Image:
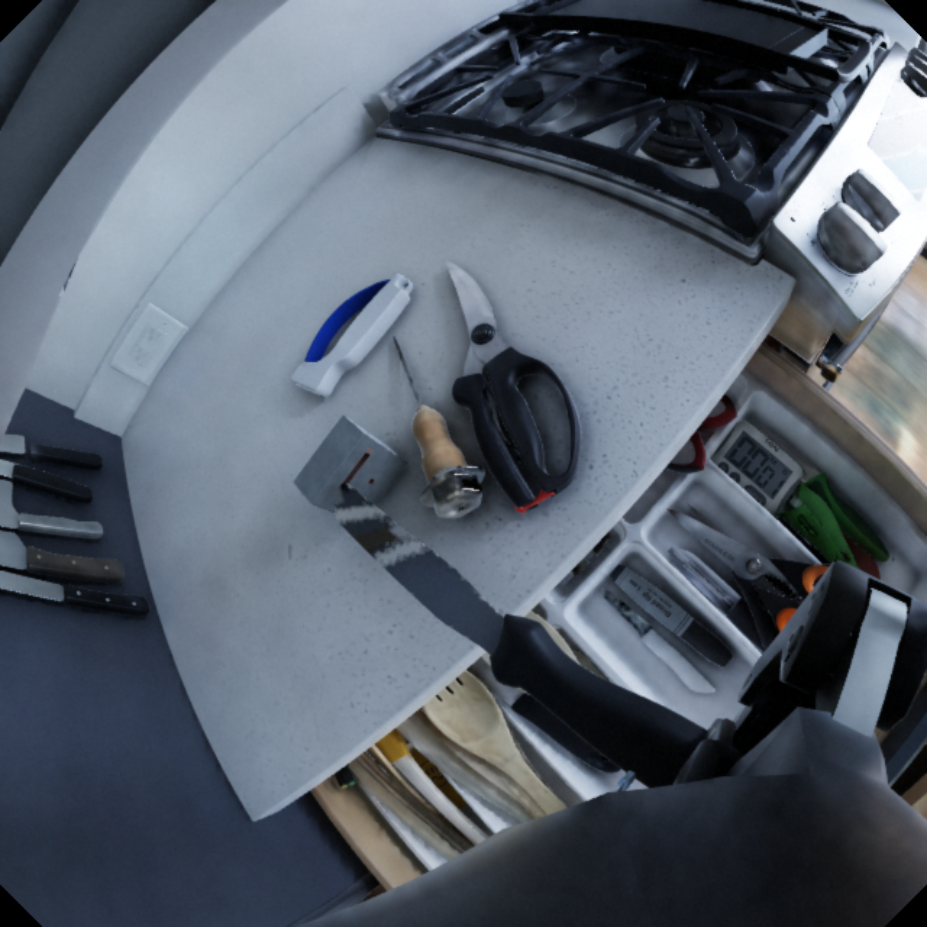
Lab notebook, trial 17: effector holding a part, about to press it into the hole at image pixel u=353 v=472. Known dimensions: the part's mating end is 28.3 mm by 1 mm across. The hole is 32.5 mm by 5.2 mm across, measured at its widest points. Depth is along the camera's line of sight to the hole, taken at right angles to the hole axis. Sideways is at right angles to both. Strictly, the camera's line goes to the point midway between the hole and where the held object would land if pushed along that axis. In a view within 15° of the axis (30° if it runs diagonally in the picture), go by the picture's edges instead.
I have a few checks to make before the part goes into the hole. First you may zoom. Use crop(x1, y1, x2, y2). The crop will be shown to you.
crop(280, 430, 500, 650)
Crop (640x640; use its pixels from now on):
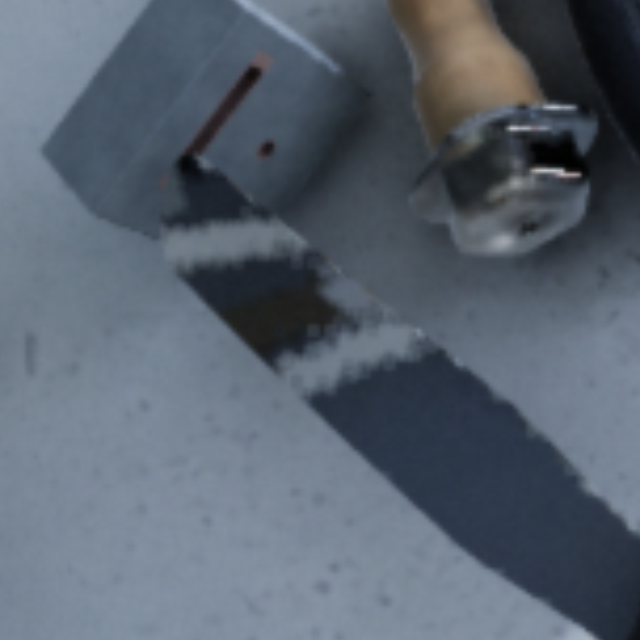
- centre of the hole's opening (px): [215, 122]
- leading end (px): [164, 194]
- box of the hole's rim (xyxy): [167, 63, 264, 180]
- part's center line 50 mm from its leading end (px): [281, 301]
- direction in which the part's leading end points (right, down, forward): [-0.67, -0.36, 0.65]
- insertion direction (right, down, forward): [-0.70, -0.53, 0.48]
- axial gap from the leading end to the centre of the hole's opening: 7.6 mm
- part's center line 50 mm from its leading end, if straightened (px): [297, 335]
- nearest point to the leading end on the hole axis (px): [233, 140]
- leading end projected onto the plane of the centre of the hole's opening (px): [147, 175]
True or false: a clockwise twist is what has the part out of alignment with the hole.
False
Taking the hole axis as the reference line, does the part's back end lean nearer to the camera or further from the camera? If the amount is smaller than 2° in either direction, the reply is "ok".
nearer
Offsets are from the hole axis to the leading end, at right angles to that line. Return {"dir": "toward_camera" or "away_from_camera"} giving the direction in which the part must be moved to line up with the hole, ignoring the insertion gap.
{"dir": "away_from_camera"}
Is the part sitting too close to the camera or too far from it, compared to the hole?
Too close
